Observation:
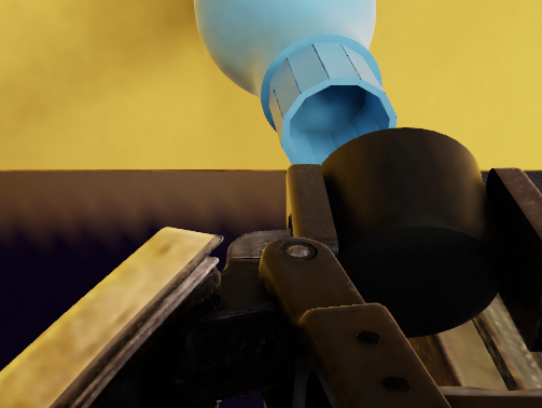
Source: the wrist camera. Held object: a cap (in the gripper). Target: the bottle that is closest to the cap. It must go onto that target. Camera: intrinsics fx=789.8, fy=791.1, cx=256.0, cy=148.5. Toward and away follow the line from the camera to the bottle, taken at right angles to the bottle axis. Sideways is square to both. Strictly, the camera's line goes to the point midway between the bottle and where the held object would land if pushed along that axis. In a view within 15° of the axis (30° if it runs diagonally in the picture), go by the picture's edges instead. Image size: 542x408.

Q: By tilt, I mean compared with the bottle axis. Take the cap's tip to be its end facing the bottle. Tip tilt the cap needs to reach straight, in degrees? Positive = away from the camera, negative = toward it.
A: +10°

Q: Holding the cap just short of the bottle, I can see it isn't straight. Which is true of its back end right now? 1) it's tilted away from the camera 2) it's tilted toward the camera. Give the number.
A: 1

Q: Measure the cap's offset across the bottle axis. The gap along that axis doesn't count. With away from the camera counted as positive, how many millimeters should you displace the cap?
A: 3 mm

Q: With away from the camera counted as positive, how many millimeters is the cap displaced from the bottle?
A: -3 mm

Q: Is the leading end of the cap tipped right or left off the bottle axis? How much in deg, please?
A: right, 12°

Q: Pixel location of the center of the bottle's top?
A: (339, 131)

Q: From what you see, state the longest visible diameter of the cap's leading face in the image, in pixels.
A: 171 px

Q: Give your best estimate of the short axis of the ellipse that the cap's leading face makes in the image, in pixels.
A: 115 px

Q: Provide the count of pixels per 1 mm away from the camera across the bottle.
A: 3.2

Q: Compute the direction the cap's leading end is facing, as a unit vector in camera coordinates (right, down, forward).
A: [0.01, -0.68, 0.73]

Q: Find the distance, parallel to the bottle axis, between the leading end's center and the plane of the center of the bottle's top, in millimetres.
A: 39 mm

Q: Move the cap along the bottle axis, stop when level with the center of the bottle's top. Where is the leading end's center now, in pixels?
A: (355, 113)
